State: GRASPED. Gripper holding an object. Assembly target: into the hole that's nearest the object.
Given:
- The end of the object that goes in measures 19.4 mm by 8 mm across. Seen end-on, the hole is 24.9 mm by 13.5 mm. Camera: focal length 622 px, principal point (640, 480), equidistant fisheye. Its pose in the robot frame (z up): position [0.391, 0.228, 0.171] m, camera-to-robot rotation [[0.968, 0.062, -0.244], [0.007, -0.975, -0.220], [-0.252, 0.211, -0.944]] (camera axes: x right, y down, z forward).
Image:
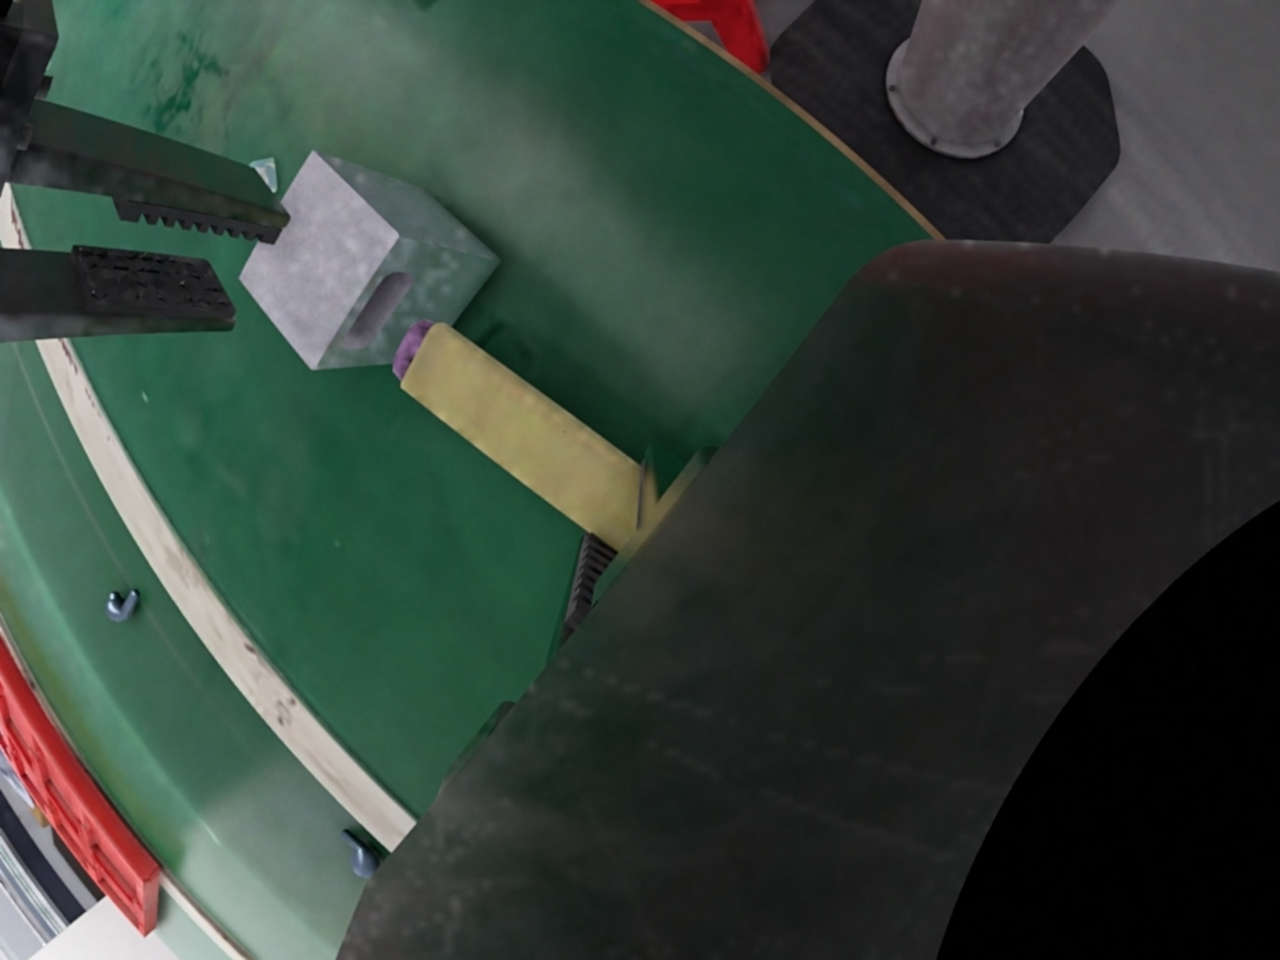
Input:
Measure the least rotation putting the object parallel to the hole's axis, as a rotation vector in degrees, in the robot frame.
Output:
[-2, -3, -7]

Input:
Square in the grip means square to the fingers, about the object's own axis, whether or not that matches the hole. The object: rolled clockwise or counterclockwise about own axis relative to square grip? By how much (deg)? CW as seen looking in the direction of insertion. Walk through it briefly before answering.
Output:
Across its leading end, its midline runs from (392, 368) to (420, 316)
Square in the fingers, that would run from (393, 368) to (419, 316)
So it's rolled about 1° clockwise
So: Clockwise, 1°

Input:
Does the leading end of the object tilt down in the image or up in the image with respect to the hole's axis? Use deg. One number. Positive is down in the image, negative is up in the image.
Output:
8

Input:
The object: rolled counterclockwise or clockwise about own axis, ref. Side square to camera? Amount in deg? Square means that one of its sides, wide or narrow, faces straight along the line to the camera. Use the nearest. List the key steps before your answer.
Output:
Across its leading end, its midline runs from (392, 368) to (420, 316)
Square to the camera, that would run from (387, 367) to (425, 317)
So it's rolled about 21° counterclockwise
So: Counterclockwise, 21°

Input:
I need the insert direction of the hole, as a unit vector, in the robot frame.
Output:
[-0.74, 0.67, 0.00]

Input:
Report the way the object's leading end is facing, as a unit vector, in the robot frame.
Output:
[-0.82, 0.57, 0.06]

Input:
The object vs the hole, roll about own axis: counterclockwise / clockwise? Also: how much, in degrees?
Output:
0°
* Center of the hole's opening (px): (377, 311)
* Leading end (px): (406, 342)
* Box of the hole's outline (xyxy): [342, 271, 413, 349]
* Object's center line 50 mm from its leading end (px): (561, 460)
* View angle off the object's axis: 64°
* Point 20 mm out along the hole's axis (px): (425, 362)
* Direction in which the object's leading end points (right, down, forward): [-0.80, -0.59, 0.02]
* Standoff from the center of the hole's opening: 11.5 mm
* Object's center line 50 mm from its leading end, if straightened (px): (541, 483)
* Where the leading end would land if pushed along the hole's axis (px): (379, 314)
